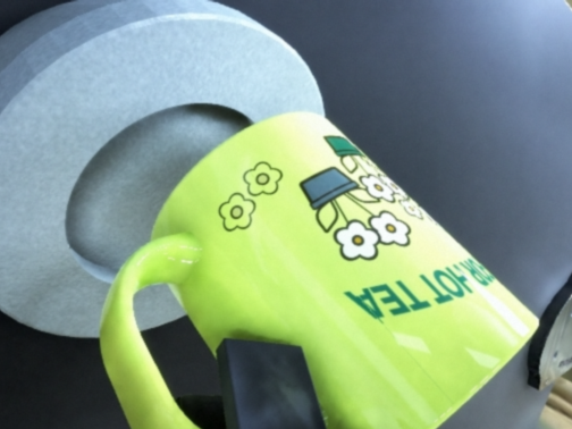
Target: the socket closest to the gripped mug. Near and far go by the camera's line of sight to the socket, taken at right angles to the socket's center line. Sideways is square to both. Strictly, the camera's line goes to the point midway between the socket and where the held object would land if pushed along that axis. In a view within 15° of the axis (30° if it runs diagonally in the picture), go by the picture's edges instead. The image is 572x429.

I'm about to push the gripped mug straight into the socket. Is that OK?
No. Tilt the gripped mug's tail end 12° nearer to the camera, pivoting on its leading end. Move the gripped mug 0.021 m to the left. Then slide it straight in.
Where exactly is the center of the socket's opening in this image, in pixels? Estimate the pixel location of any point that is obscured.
(180, 203)
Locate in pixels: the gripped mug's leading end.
(249, 199)
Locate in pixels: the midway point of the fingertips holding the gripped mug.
(236, 375)
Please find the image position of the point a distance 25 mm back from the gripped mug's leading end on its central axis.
(289, 247)
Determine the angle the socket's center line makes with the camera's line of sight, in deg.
46°
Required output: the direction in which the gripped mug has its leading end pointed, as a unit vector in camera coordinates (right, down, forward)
[-0.61, -0.70, 0.38]
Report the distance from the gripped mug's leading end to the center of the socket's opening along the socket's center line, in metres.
0.021 m
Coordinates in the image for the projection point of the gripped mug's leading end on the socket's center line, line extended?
(206, 236)
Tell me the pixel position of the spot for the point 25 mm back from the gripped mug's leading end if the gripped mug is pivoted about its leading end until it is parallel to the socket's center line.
(287, 240)
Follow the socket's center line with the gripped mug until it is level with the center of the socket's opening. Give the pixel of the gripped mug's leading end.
(220, 169)
